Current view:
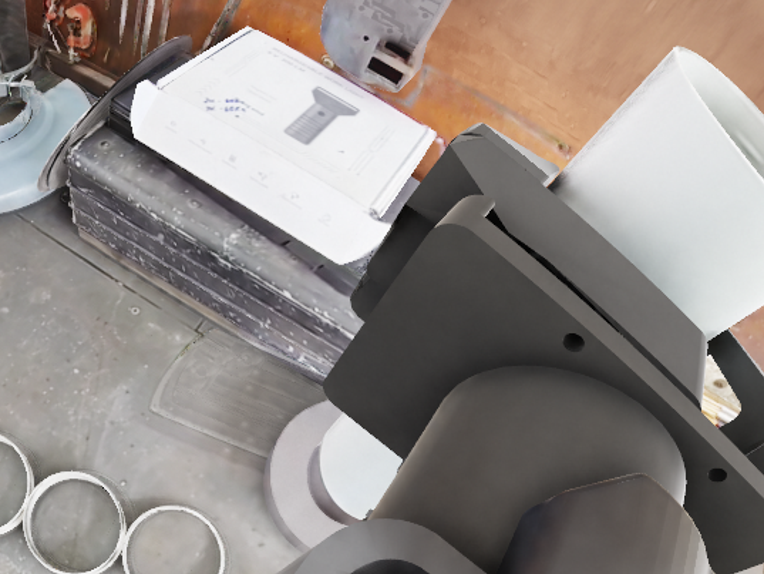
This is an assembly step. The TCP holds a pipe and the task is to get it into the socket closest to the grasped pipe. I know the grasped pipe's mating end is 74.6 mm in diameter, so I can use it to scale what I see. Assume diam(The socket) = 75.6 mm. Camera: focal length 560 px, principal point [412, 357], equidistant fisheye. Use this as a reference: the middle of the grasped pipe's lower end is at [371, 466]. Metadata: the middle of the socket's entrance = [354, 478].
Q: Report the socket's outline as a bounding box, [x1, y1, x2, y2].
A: [306, 431, 399, 526]
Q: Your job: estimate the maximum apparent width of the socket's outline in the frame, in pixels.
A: 98 px
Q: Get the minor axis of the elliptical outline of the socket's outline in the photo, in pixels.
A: 89 px
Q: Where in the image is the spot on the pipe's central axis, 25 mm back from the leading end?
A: [385, 455]
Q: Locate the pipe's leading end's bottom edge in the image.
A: [370, 522]
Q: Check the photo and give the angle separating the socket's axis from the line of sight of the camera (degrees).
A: 23°
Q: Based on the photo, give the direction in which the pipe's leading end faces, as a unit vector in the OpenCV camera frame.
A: [-0.43, 0.45, 0.79]
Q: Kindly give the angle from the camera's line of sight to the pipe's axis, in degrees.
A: 27°
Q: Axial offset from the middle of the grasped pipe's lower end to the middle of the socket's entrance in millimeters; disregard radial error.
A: Hard to tell at this size: probably 44 to 89 mm. A closer look would help.
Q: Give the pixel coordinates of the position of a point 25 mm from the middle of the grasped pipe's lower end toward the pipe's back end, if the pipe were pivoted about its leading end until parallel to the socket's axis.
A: [384, 456]
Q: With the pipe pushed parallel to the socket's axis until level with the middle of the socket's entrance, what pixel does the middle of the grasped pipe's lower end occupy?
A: [343, 486]
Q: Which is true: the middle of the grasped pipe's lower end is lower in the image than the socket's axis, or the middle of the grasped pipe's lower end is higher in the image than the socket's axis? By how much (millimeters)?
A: lower, 8.0 mm
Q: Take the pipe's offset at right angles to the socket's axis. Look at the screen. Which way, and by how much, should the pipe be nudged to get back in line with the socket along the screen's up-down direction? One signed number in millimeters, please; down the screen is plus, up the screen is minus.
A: -8.0 mm
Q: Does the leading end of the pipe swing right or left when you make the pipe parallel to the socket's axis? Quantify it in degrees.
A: right, 1°
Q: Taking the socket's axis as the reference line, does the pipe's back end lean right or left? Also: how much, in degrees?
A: right, 1°
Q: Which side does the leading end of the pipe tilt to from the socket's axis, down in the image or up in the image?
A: down
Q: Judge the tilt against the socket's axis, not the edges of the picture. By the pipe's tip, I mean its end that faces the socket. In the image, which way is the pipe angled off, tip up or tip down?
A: Tip down
